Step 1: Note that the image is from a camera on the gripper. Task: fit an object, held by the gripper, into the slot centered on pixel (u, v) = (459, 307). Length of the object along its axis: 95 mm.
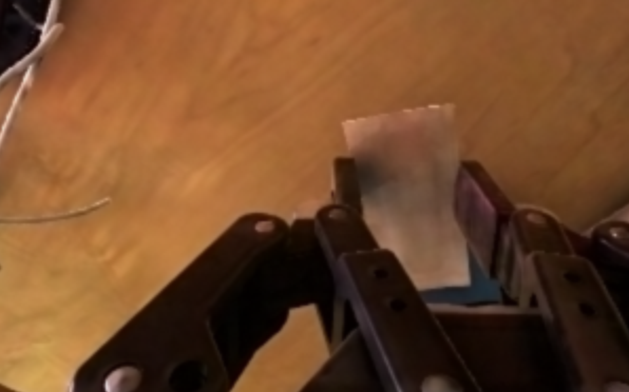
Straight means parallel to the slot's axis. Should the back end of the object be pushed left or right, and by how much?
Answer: Left, 3°
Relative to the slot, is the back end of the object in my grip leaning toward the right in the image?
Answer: Yes
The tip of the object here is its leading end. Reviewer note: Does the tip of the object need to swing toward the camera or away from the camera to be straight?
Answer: The tip needs to swing 6° toward the camera.
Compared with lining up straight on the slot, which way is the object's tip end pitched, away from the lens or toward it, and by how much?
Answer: Away from the lens, 6°
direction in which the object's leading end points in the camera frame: [0.22, 0.82, 0.53]
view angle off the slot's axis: 37 degrees
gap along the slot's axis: 14 mm
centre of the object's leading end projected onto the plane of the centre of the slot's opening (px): [433, 311]
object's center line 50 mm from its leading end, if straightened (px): [404, 200]
